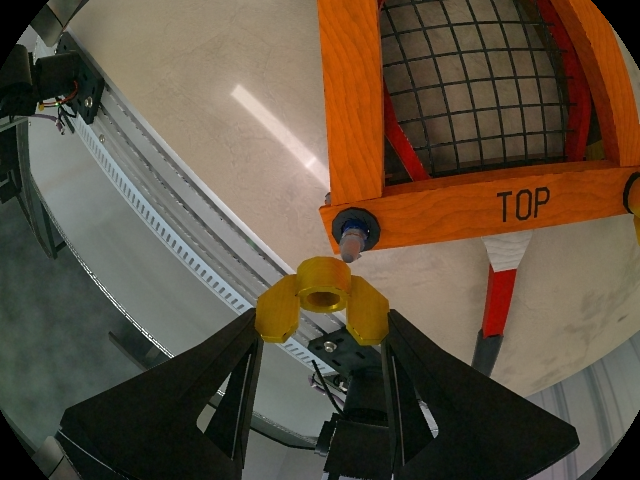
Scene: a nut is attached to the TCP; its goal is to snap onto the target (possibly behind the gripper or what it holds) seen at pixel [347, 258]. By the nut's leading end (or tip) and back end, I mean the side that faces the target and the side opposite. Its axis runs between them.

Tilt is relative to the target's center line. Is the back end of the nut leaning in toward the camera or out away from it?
away
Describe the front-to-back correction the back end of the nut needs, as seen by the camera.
Leaning toward the camera
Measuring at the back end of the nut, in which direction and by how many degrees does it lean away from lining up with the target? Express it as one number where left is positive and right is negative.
-16°
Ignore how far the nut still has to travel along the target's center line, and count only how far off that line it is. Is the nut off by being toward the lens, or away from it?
Away from the lens, 3 mm.
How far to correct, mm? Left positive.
-8 mm
